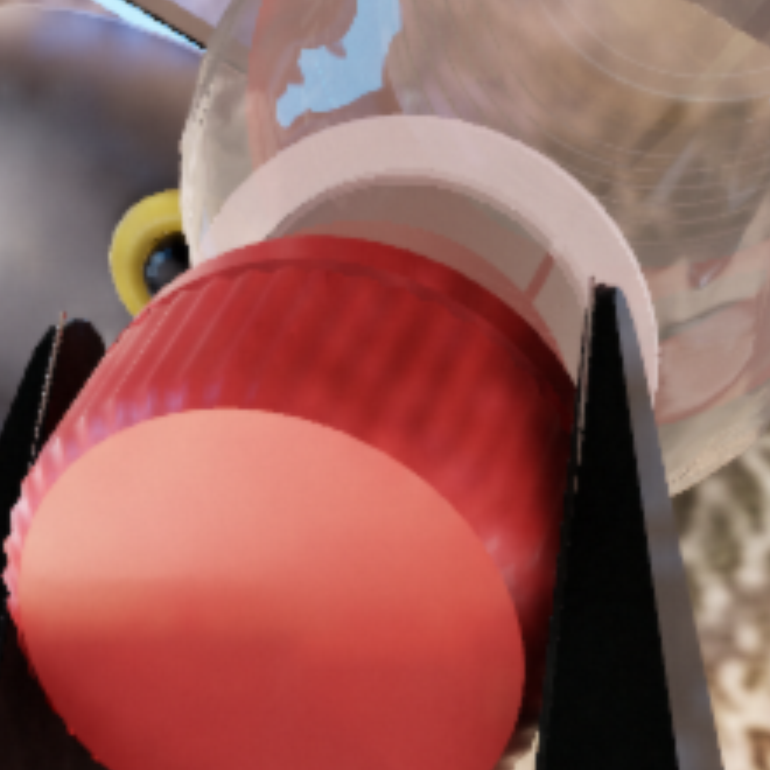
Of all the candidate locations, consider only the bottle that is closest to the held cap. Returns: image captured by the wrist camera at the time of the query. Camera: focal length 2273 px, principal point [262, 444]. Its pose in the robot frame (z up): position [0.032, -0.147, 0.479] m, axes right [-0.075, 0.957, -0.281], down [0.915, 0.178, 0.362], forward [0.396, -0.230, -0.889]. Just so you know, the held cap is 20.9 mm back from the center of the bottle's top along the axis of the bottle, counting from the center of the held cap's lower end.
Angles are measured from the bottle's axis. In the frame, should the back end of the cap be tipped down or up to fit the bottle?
up

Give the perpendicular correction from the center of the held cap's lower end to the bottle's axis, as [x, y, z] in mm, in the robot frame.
[0.2, -0.8, 0.0]

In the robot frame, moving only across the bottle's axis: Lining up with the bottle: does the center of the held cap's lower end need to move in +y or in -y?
-y

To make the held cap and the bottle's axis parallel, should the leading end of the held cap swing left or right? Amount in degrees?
right, 0.7°

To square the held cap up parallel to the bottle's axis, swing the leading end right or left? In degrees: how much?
right, 0.7°

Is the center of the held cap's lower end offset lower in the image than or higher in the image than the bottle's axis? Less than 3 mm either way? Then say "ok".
ok

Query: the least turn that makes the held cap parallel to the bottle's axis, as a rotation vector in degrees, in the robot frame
[1, -7, 0]

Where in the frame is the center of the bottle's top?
[411, 358]

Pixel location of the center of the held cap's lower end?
[344, 474]

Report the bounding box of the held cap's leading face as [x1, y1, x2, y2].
[96, 234, 604, 691]

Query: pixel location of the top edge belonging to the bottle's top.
[417, 119]

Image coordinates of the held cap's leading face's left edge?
[97, 448]

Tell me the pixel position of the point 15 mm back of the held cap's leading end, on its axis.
[277, 614]

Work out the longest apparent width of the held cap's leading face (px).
523 px

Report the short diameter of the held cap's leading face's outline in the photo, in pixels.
437 px

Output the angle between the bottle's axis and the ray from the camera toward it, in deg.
23.3°

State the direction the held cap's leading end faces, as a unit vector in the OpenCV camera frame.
[0.27, -0.48, 0.84]

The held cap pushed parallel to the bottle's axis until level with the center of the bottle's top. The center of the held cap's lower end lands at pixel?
[422, 357]
